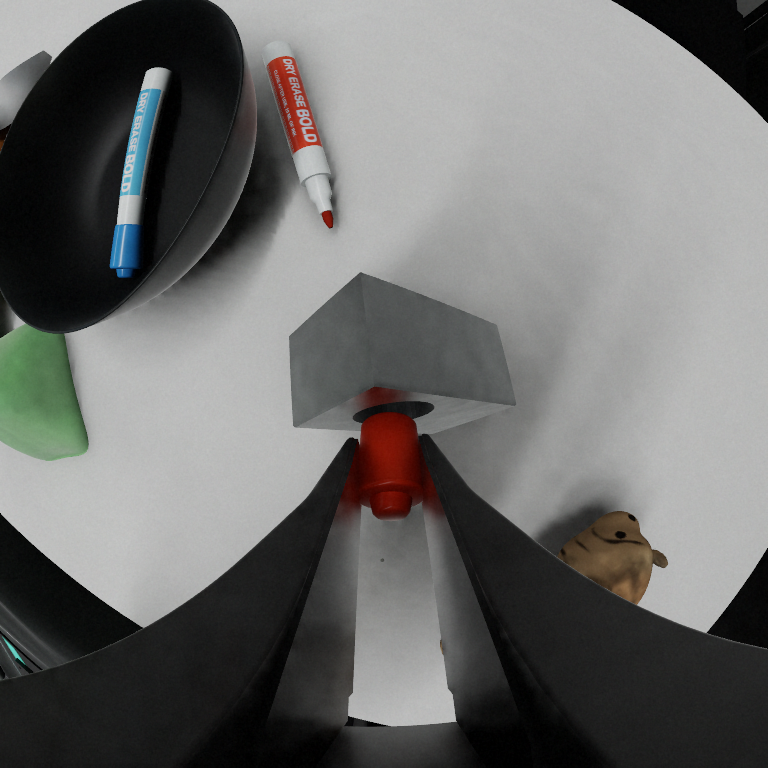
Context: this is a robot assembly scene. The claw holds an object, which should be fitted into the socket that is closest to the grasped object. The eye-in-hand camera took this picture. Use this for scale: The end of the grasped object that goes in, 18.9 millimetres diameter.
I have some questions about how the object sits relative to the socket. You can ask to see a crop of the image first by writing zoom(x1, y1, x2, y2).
zoom(280, 370, 450, 540)
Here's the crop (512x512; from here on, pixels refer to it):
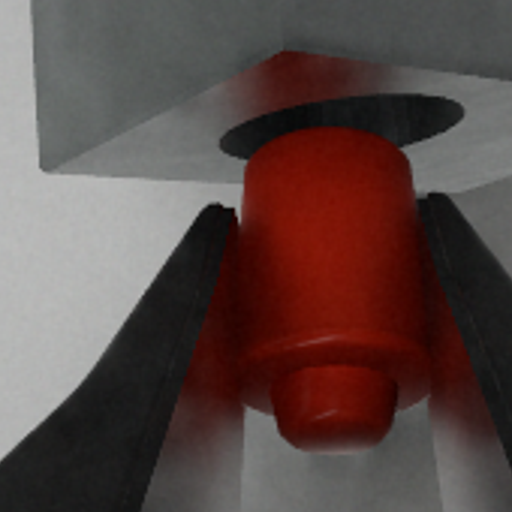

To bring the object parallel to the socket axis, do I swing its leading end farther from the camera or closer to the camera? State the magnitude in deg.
Closer, 22°

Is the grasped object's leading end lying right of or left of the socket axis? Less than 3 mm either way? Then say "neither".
neither

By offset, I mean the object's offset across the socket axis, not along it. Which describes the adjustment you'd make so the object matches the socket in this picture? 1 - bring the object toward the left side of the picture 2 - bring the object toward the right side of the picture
2
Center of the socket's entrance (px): (342, 131)
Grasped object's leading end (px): (327, 173)
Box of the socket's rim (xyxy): [218, 93, 465, 162]
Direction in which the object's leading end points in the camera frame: [-0.02, -0.77, 0.64]
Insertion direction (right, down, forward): [-0.13, -0.94, 0.32]
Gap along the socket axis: 3.7 mm
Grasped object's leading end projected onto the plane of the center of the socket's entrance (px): (323, 138)
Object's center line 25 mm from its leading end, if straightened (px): (360, 420)
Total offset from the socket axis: 2.6 mm
